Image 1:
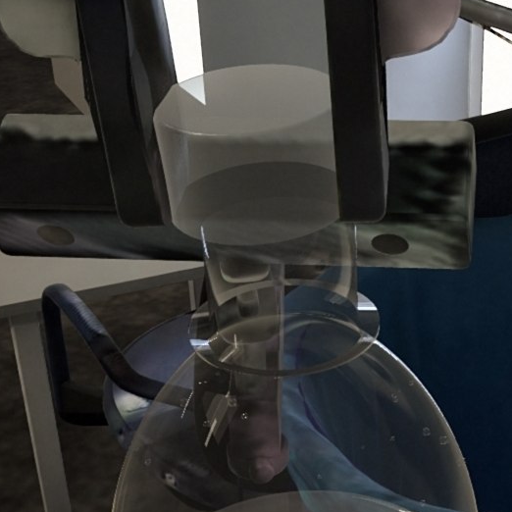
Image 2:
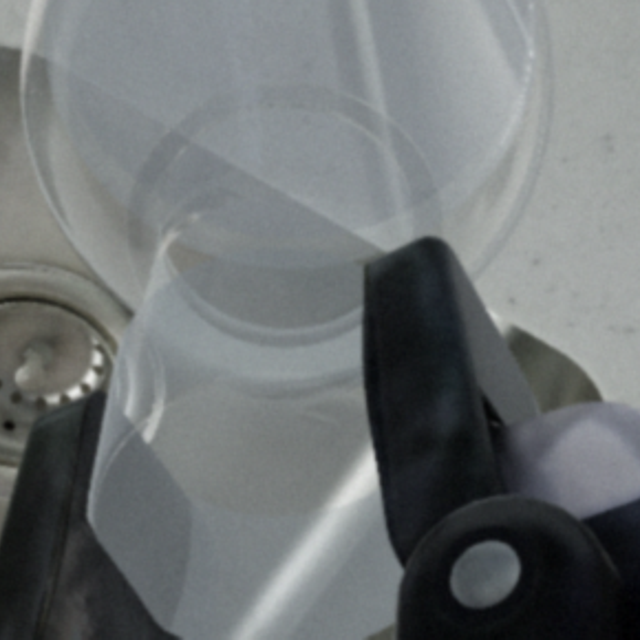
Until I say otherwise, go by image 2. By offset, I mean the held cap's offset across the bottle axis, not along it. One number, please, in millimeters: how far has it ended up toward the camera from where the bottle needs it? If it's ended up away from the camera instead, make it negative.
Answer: -3.8 mm

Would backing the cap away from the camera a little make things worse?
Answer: Yes

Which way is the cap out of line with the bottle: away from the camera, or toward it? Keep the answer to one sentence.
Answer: It is out of line away from the camera.

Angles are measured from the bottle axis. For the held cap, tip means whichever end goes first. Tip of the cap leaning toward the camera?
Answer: Yes

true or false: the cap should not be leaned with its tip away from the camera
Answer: false
